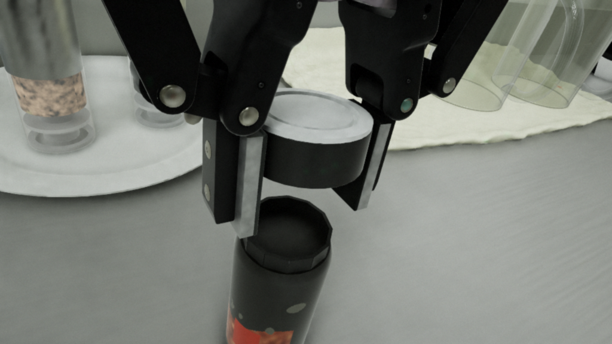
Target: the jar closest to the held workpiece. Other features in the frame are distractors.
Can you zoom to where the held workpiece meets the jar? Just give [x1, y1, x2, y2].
[180, 90, 410, 320]
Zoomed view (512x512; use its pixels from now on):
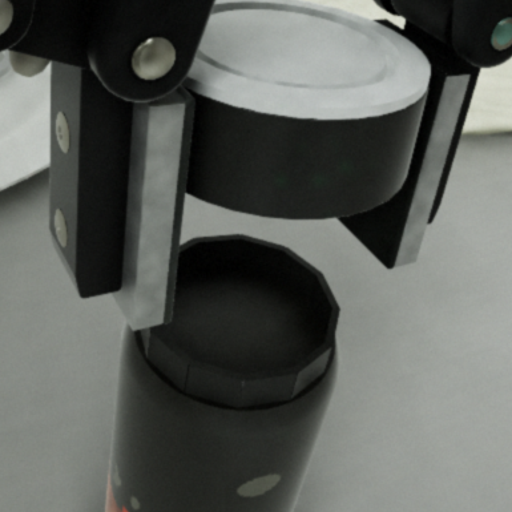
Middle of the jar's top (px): (241, 300)
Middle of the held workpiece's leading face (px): (273, 145)
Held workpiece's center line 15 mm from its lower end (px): (287, 53)
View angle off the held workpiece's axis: 62°
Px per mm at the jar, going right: 5.6
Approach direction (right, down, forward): [-0.18, 0.79, 0.59]
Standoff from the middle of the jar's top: 34.0 mm
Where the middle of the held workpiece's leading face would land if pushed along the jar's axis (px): (240, 301)
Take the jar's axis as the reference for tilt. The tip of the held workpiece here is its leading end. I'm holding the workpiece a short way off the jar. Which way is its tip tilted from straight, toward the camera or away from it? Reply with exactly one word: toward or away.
toward
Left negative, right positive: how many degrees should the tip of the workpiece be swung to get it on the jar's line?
-3°
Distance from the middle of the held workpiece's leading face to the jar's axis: 0.5 mm
